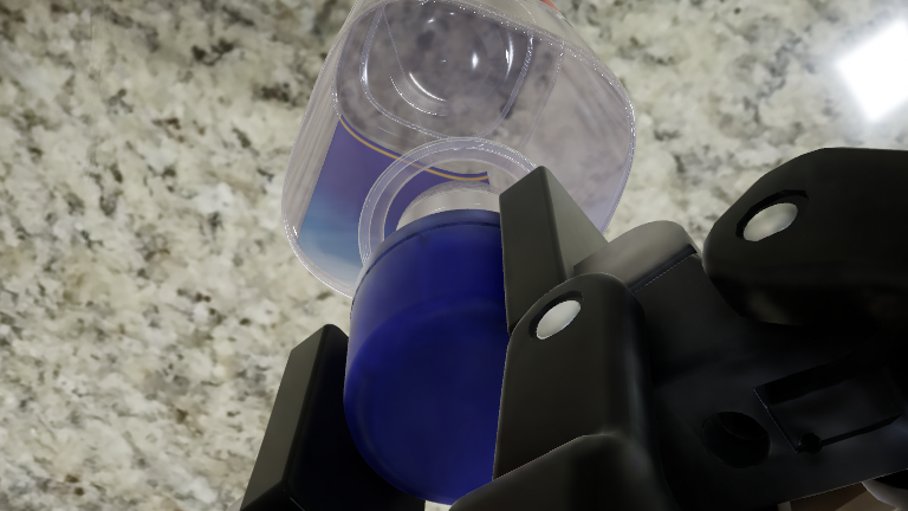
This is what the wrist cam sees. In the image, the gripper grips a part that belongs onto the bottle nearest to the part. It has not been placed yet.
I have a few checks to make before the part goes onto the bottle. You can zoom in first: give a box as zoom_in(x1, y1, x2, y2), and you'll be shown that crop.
zoom_in(330, 110, 700, 480)
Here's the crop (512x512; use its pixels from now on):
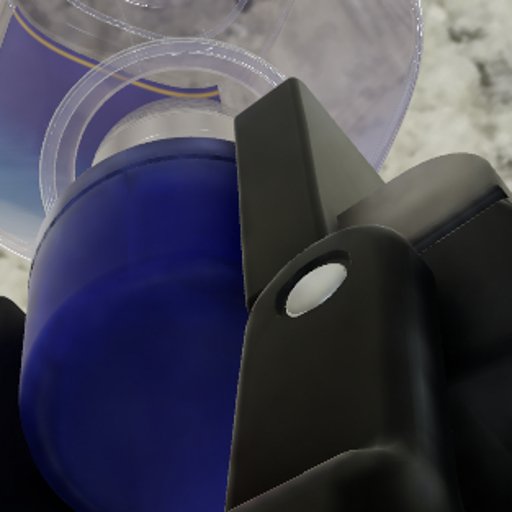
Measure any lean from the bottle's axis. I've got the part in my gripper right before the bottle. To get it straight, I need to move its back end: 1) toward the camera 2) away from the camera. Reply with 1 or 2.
1
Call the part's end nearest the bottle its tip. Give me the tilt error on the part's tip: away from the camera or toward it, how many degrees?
Toward the camera, 6°
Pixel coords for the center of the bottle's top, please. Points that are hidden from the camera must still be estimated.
(189, 244)
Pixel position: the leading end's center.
(188, 277)
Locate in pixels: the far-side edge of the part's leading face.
(199, 405)
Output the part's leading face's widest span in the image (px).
316
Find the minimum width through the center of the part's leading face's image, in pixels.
270
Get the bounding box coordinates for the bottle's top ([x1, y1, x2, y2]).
[66, 127, 313, 354]
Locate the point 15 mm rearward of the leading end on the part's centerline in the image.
(195, 366)
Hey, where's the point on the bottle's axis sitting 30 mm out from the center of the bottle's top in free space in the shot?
(203, 393)
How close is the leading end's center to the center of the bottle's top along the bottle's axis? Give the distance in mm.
7 mm
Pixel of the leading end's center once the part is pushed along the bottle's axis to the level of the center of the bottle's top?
(186, 247)
